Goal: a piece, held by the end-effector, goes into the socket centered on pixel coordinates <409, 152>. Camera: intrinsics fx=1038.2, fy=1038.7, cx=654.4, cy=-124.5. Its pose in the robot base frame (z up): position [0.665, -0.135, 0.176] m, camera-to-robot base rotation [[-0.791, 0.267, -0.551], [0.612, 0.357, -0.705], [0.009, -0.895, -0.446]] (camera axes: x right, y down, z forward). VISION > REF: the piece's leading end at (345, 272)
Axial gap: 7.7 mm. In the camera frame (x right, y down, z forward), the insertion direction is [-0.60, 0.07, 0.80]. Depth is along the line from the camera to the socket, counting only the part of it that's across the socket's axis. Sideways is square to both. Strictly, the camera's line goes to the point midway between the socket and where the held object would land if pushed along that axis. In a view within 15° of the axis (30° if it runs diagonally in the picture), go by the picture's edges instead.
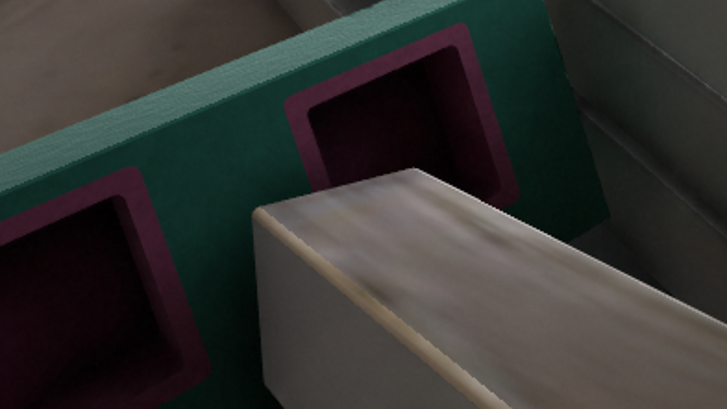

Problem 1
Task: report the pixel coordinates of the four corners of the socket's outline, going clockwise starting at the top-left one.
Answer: (305, 109), (455, 42), (503, 190), (360, 270)

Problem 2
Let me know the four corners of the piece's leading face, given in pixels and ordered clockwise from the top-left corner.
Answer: (251, 208), (418, 166), (429, 330), (264, 389)

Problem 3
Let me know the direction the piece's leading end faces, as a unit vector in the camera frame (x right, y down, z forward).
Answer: [-0.61, 0.01, 0.79]

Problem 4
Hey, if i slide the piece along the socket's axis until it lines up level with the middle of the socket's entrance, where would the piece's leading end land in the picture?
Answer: (324, 259)

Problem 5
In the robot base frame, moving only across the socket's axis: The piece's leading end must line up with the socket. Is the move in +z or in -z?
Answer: +z

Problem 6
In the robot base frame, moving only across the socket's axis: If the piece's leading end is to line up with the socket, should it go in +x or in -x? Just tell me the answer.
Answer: -x

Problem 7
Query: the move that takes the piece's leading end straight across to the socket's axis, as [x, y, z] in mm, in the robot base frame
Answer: [-15.4, -4.4, 7.4]

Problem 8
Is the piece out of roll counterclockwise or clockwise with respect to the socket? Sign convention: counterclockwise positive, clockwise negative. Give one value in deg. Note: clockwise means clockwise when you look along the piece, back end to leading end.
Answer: -13

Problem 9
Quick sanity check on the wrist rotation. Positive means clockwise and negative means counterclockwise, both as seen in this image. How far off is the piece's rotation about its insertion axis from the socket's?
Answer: 13°

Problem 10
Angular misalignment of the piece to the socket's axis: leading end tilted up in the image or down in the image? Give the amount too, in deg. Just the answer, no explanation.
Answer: up, 3 degrees

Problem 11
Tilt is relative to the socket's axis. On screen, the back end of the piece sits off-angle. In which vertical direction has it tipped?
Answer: Down

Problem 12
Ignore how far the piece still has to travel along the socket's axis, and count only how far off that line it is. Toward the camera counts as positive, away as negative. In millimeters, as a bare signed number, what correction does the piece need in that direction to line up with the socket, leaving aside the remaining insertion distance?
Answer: -3.8

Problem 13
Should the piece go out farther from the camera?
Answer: Yes

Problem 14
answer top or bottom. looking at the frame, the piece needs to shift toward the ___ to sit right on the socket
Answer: top

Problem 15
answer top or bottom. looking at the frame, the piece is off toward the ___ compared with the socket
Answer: bottom

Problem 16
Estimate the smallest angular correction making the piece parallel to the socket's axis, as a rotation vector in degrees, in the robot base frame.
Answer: [4, 0, 0]

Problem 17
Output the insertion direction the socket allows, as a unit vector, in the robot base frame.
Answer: [0.05, -0.90, -0.43]

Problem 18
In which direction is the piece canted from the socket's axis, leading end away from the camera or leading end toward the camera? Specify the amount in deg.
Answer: toward, 3 degrees
